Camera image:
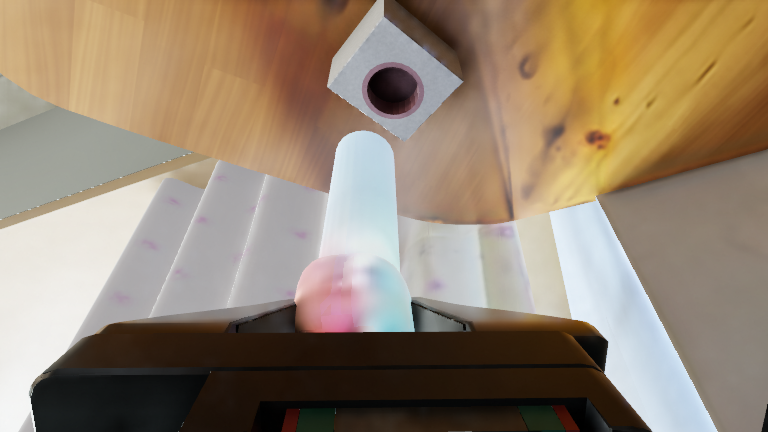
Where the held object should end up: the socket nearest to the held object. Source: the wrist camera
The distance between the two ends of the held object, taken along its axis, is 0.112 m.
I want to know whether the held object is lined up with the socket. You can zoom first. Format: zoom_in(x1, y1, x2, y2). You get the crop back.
zoom_in(140, 30, 520, 410)
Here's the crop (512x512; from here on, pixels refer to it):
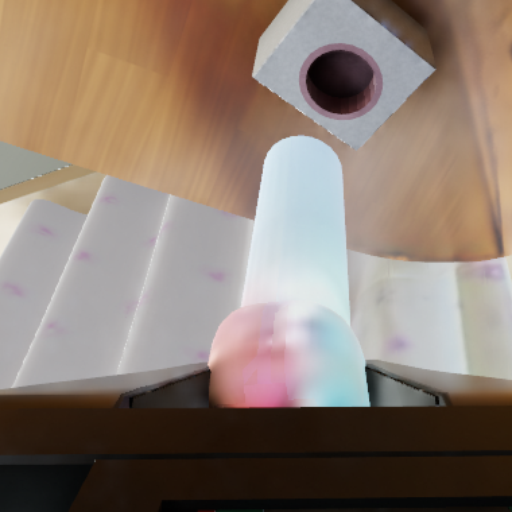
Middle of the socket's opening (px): (340, 83)
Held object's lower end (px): (303, 169)
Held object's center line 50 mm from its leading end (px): (296, 261)
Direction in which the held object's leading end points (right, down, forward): [0.00, -0.55, 0.83]
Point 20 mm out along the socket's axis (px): (341, 109)
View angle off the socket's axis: 26°
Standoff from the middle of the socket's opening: 52.6 mm
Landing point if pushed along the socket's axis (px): (307, 91)
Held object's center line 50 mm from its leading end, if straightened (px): (297, 279)
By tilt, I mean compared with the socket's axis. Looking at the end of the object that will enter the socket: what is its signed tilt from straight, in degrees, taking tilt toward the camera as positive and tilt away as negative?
-6°
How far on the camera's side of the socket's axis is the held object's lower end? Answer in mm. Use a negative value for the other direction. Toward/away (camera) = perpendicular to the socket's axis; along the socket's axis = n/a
-3.4
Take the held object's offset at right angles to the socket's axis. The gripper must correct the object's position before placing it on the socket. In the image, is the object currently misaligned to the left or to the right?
To the left
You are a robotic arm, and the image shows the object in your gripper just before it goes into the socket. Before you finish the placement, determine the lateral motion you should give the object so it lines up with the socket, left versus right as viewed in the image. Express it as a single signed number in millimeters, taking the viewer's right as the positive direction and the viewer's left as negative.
+12.0 mm
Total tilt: 6°
